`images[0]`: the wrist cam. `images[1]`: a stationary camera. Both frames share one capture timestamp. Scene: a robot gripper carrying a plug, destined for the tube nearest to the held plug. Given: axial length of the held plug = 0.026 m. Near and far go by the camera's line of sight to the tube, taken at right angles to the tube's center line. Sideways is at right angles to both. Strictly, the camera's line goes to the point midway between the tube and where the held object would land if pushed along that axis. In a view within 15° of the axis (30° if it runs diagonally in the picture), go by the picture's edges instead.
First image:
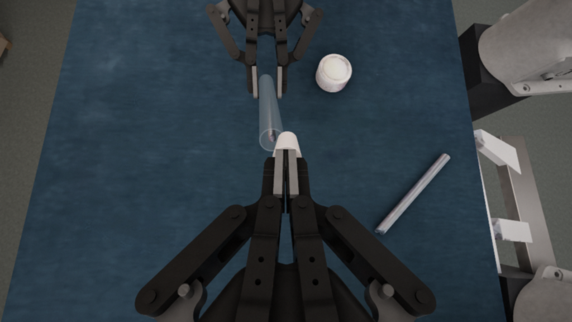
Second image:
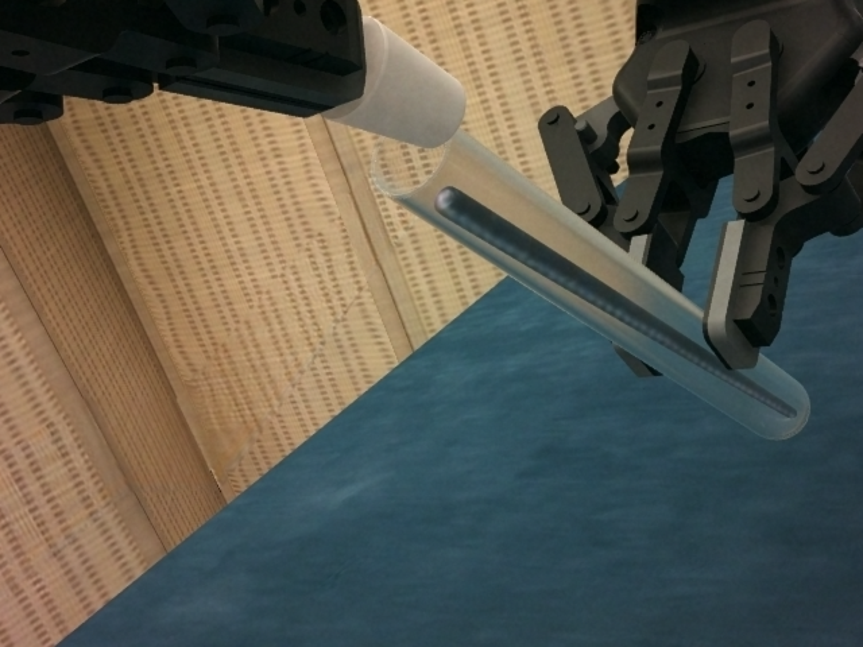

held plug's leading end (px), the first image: (287, 139)
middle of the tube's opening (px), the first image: (272, 140)
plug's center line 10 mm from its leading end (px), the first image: (287, 146)
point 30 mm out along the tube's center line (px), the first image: (274, 159)
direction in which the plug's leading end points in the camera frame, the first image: [0.01, -0.61, 0.79]
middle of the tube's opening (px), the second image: (408, 151)
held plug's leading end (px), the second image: (440, 114)
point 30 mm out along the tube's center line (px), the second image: (314, 84)
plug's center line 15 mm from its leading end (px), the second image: (387, 87)
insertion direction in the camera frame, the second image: [0.59, 0.34, 0.73]
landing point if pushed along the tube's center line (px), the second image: (455, 125)
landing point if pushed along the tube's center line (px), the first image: (286, 136)
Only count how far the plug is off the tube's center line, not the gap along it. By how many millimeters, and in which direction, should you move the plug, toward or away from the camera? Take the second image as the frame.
7.0 mm away from the camera
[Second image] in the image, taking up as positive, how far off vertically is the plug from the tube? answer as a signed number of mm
+10.0 mm
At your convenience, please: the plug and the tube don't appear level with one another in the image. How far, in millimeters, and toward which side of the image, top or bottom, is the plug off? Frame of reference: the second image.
Toward the top, 10.0 mm
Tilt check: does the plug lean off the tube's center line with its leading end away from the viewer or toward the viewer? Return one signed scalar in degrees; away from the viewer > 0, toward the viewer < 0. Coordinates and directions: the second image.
-1.8
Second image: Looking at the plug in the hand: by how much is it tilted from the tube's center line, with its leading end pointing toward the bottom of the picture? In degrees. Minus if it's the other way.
-8.4
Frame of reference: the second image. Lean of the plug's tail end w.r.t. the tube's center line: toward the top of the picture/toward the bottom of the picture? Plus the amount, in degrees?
down, 8.4 degrees
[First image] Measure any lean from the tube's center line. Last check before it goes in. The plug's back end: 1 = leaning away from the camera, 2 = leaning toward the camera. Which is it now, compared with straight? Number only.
1
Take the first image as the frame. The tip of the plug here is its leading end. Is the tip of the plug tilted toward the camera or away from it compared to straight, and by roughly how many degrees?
Toward the camera, 4.3°
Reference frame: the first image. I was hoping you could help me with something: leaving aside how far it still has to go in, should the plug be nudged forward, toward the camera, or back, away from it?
back
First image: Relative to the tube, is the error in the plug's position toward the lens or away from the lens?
Toward the lens
